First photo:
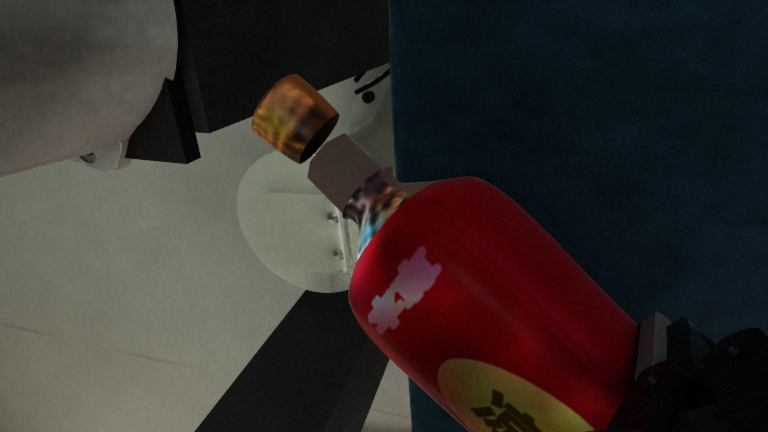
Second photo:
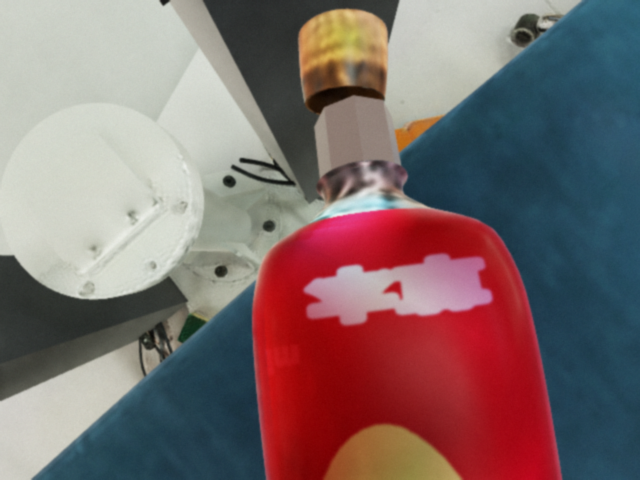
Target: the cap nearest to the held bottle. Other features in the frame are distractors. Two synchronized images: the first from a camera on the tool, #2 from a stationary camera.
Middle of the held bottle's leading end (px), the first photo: (330, 157)
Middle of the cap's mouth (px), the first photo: (319, 139)
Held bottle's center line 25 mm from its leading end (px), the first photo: (372, 198)
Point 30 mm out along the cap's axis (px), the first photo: (373, 183)
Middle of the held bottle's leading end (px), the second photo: (353, 121)
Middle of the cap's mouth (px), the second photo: (344, 102)
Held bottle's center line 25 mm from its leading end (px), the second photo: (362, 191)
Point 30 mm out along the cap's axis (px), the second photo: (347, 188)
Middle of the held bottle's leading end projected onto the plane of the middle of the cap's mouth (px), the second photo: (352, 90)
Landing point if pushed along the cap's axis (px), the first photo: (311, 141)

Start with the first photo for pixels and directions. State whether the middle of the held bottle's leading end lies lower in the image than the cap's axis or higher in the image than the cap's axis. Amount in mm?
Lower, 2.9 mm

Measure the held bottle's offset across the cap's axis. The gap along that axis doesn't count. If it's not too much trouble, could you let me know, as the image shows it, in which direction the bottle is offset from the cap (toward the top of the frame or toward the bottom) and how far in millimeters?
Toward the bottom of the frame, 2.9 mm

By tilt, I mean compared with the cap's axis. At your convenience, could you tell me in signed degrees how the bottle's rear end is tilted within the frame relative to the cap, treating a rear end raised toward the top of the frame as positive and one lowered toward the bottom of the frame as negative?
-5°

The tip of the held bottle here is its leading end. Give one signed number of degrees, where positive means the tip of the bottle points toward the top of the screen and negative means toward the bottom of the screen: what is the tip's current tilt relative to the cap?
5

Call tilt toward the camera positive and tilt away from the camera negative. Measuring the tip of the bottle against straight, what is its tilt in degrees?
-17°

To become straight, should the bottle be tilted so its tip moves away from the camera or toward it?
It should be tilted so its tip moves toward the camera.

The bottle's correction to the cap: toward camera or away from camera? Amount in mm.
Away from camera, 9.5 mm.

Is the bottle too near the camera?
Yes

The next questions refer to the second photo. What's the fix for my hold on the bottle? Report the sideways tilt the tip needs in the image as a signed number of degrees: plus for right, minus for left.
5°
